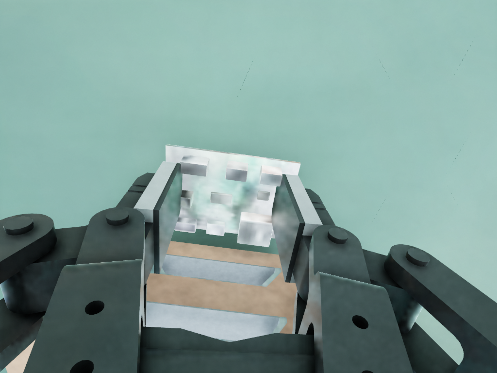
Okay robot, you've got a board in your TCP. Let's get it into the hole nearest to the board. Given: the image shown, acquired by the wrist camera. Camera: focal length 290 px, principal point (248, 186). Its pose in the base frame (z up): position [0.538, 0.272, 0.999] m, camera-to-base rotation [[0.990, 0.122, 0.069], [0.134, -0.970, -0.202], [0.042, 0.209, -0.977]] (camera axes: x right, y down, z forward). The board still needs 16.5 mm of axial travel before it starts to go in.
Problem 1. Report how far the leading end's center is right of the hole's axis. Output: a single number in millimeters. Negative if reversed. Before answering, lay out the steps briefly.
Leading end at (223, 236), hole at (214, 269)
Gap along the axis ≈ 16.5 mm
Pushed straight in, it lands at (220, 264)
Its miss has a component of 4.8 px right
Scale that way ≈ 2.17 px/mm
Offset = 4.8 / 2.17 = 2.2 mm
=> 2.2

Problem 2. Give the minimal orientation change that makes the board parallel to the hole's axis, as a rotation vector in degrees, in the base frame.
[-3, 0, 0]

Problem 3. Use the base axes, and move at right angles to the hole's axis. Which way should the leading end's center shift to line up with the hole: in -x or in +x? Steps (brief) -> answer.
Move right ≈ -2.2 mm, along [1.00, 0.00, 0.00]
Move away from the camera ≈ -3.6 mm, along [0.00, 0.26, -0.97]
x: -2.2 × 1.0 + -3.6 × 0.0 = -2.2 mm
=> -x

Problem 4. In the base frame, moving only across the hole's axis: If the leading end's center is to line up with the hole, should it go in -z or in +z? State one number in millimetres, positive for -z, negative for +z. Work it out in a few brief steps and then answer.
Move right ≈ -2.2 mm, along [1.00, 0.00, 0.00]
Move away from the camera ≈ -3.6 mm, along [0.00, 0.26, -0.97]
z: -2.2 × 0.0 + -3.6 × -0.97 = 3.5 mm
=> -3.5

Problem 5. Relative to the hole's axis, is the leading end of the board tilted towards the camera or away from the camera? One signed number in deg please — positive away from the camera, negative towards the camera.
3

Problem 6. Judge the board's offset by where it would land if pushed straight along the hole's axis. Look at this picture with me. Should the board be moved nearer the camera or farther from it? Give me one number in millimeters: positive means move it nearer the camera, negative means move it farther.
+3.6 mm

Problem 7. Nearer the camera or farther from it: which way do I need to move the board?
Nearer the camera.

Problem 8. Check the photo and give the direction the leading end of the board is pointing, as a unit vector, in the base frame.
[0.01, -0.95, -0.31]
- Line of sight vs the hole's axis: 47°
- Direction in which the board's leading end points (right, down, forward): [-0.13, 0.86, 0.50]
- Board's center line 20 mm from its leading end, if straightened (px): (228, 197)
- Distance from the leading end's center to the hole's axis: 4.2 mm
